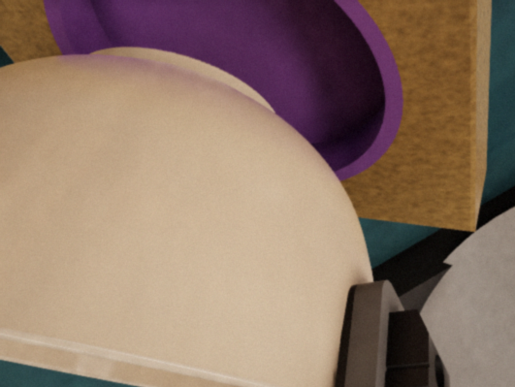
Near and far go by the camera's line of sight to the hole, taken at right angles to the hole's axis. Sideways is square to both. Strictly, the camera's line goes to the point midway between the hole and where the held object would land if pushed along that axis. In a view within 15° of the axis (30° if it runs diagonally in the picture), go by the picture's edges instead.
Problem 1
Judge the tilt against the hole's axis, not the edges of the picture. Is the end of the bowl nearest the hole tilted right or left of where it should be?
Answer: left

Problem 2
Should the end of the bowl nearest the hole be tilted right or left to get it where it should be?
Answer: right

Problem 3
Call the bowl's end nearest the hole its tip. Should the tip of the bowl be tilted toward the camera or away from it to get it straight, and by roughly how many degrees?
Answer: Away from the camera, 7°

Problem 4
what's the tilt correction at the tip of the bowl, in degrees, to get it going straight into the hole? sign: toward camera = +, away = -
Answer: -7°

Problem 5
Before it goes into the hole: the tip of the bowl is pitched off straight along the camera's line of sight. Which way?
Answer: Toward the lens

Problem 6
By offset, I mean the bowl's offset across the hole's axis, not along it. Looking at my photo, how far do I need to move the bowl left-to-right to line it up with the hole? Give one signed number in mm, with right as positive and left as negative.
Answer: +6.0 mm

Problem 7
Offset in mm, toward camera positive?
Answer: -7.0 mm

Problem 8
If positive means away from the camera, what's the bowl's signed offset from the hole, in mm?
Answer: +7.0 mm

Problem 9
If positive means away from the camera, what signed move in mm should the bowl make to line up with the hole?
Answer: -7.0 mm
